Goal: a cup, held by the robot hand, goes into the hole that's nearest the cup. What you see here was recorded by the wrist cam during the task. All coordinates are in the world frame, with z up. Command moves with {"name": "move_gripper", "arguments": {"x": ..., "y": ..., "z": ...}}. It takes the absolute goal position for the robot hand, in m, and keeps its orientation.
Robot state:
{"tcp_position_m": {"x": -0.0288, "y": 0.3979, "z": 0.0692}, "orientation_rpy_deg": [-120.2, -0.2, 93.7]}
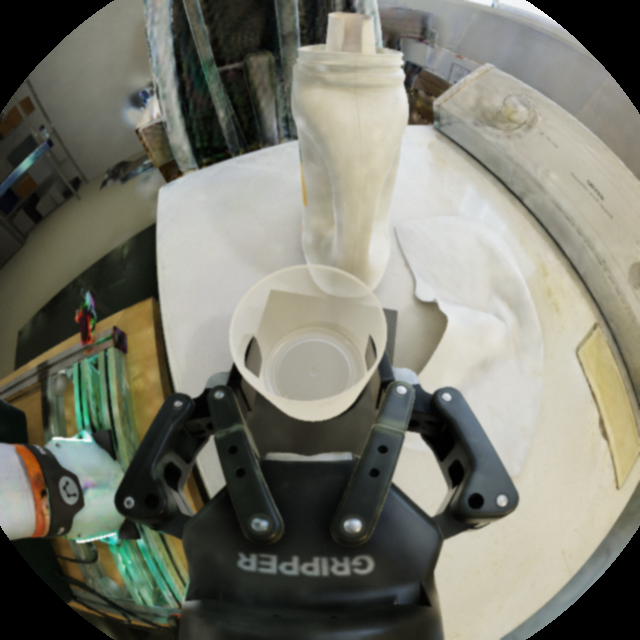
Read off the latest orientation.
[-120.2, -0.2, 93.7]
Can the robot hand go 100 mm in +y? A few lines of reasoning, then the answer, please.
Now at {"x": -0.0288, "y": 0.3979, "z": 0.0692}
Move by {"x": 0.0000, "y": 0.1000, "z": 0.0000}
x: -0.0288 + 0.0000 = -0.0288
y: 0.3979 + 0.1000 = 0.4979
z: 0.0692 + 0.0000 = 0.0692
Final answer: {"name": "move_gripper", "arguments": {"x": -0.0288, "y": 0.4979, "z": 0.0692}}
